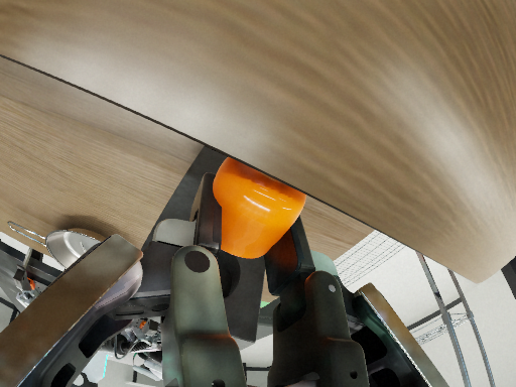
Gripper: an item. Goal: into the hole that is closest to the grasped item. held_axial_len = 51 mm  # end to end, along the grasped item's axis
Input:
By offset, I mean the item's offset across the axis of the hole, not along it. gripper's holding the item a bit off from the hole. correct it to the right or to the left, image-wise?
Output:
to the left
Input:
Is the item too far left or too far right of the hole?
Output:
right
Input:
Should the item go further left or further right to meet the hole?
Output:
left
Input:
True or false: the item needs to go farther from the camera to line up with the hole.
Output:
False
